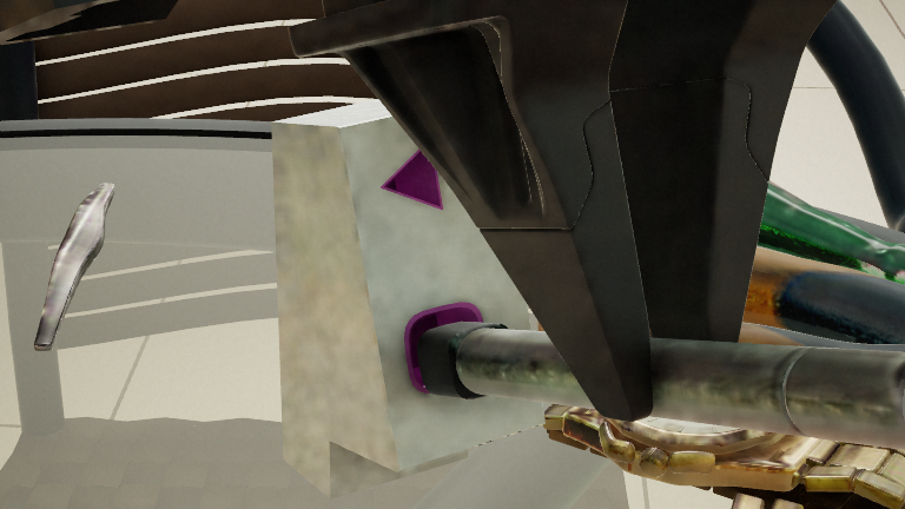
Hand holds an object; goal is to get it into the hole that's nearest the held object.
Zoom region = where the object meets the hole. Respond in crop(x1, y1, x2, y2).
crop(350, 249, 610, 509)
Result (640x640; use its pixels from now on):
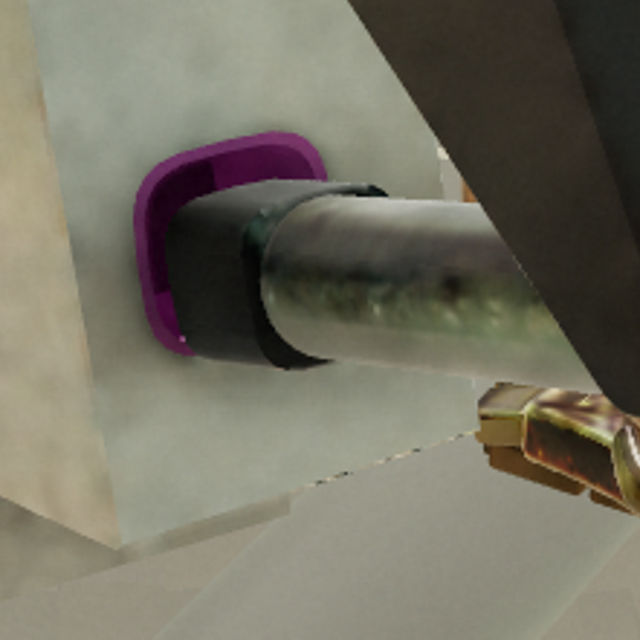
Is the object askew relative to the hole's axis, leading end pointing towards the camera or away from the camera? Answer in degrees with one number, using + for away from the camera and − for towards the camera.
+2.4
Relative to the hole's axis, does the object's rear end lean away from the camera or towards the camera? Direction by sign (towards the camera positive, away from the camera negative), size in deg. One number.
+2.4
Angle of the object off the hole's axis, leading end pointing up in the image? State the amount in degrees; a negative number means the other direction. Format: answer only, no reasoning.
-5.7
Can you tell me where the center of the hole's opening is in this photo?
(237, 243)
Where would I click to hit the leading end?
(244, 268)
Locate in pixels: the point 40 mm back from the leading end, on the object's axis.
(505, 293)
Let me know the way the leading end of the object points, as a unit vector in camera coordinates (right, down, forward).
[-0.47, 0.01, 0.88]
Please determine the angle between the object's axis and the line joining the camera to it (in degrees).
28.2 deg
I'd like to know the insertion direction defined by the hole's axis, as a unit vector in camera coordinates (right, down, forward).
[-0.48, -0.10, 0.87]
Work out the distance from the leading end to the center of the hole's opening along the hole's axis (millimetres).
1 mm
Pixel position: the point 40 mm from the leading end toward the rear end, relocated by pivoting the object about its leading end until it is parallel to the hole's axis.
(508, 352)
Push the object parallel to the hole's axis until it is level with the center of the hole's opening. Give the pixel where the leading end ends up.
(238, 267)
